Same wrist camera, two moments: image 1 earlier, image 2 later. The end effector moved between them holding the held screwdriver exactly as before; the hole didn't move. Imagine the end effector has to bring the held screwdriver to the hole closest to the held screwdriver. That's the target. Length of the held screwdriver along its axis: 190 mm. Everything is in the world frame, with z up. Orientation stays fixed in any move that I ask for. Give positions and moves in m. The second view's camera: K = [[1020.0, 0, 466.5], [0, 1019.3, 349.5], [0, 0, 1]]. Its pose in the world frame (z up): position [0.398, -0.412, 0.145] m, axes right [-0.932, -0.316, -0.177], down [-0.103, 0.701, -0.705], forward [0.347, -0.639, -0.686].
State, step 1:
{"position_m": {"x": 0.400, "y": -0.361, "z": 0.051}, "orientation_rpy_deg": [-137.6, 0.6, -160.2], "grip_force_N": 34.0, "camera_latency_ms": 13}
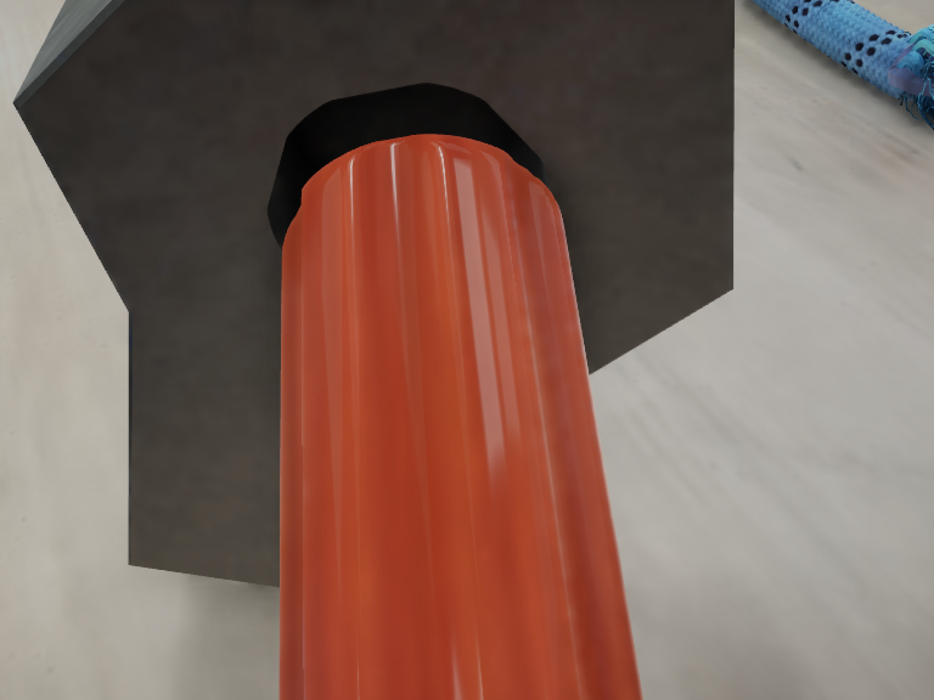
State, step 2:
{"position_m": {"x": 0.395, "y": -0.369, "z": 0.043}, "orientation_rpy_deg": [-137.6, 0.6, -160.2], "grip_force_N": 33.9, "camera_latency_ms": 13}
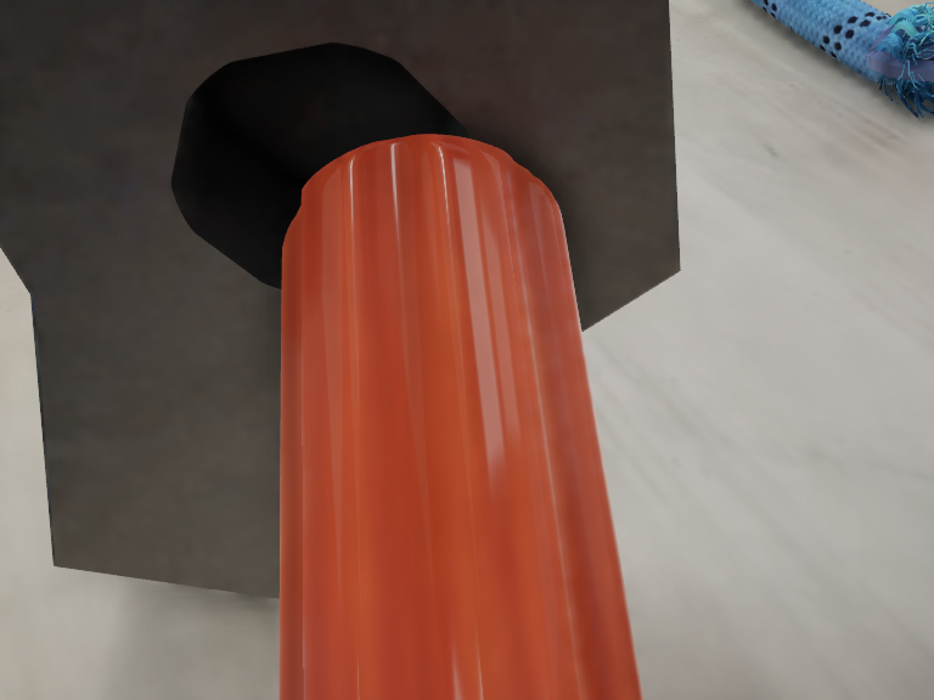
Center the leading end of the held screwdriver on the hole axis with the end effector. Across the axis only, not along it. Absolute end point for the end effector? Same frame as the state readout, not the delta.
{"x": 0.405, "y": -0.365, "z": 0.045}

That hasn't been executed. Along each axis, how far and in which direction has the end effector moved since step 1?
{"x": -0.005, "y": -0.008, "z": -0.008}
